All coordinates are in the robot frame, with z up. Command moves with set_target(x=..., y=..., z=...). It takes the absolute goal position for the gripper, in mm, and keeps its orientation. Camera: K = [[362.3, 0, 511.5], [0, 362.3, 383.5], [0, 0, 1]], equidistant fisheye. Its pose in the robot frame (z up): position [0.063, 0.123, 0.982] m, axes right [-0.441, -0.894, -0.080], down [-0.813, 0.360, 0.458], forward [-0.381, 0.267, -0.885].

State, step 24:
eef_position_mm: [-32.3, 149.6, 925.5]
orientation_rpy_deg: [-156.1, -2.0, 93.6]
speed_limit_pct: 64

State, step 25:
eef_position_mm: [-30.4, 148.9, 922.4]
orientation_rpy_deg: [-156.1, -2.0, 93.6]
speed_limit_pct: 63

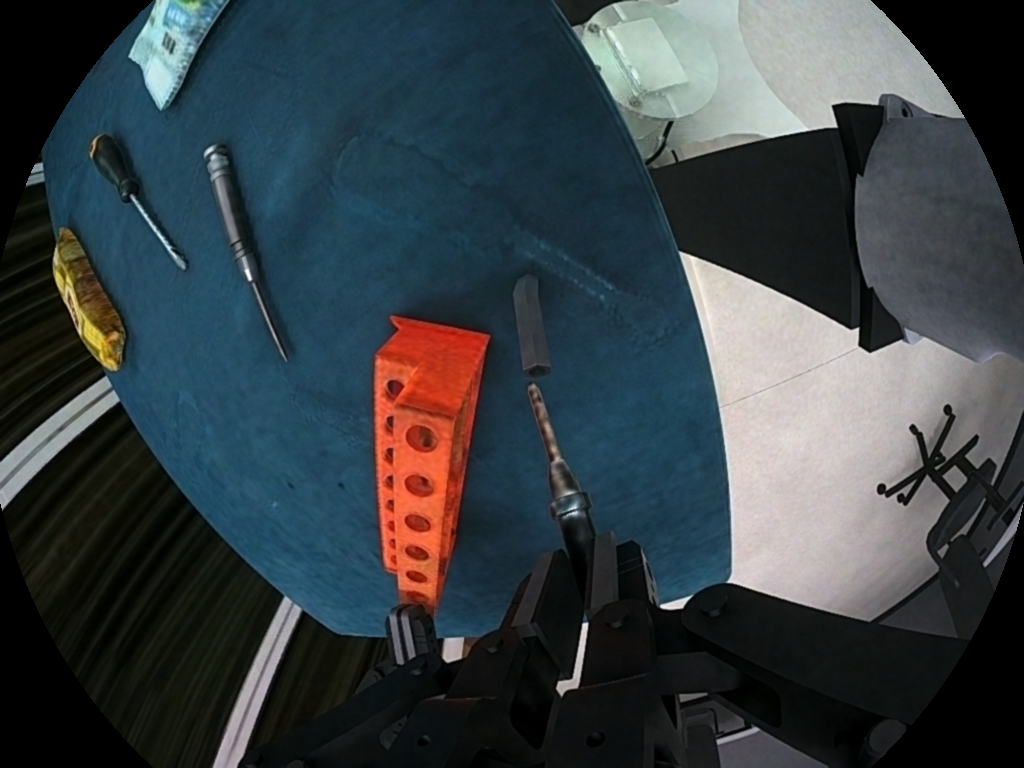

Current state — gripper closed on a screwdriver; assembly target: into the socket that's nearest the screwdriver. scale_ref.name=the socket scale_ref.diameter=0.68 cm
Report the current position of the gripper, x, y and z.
[-30.4, 148.9, 922.4]
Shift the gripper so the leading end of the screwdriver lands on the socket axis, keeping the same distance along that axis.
set_target(x=-32.3, y=146.5, z=921.2)
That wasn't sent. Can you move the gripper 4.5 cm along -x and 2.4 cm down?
set_target(x=-75.4, y=148.9, z=898.4)
